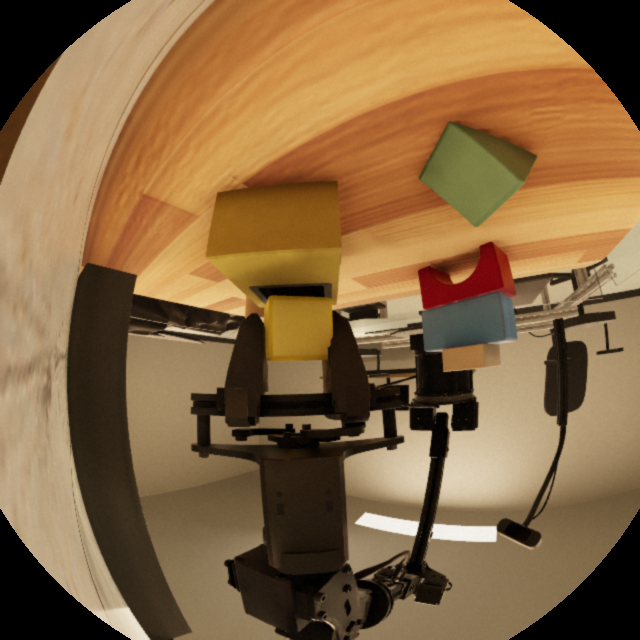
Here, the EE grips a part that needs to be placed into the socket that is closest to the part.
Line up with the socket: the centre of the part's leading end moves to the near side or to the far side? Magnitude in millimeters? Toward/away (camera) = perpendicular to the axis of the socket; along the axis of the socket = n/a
0 mm
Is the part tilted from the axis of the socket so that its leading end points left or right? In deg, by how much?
Left, 1 deg
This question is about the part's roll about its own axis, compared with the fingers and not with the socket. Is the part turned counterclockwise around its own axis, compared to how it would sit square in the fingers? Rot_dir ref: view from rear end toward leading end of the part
No
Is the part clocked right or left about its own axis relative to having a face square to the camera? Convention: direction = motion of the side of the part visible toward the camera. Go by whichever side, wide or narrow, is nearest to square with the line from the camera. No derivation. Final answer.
Right
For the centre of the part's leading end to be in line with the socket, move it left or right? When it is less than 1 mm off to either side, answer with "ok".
ok
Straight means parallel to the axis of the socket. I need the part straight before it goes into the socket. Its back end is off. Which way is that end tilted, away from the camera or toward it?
Away from the camera.
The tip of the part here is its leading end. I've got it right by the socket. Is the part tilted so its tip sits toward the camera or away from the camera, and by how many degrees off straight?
Tip toward the camera, 3°
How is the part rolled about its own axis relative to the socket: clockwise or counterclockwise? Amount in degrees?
Clockwise, 19 deg
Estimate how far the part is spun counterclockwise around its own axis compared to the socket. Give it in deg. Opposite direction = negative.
-19
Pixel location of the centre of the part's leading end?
(295,301)
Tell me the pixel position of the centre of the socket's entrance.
(294,296)
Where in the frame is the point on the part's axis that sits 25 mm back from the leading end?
(296,351)
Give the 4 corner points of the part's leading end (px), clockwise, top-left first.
(269,294), (332,296), (315,307), (263,306)
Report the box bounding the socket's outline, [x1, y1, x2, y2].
[257, 285, 325, 304]
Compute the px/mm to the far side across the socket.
0.6
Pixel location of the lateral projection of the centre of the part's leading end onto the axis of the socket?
(294,301)
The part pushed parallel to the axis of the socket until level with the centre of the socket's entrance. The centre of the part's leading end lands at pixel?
(295,295)
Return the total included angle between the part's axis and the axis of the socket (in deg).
4 deg
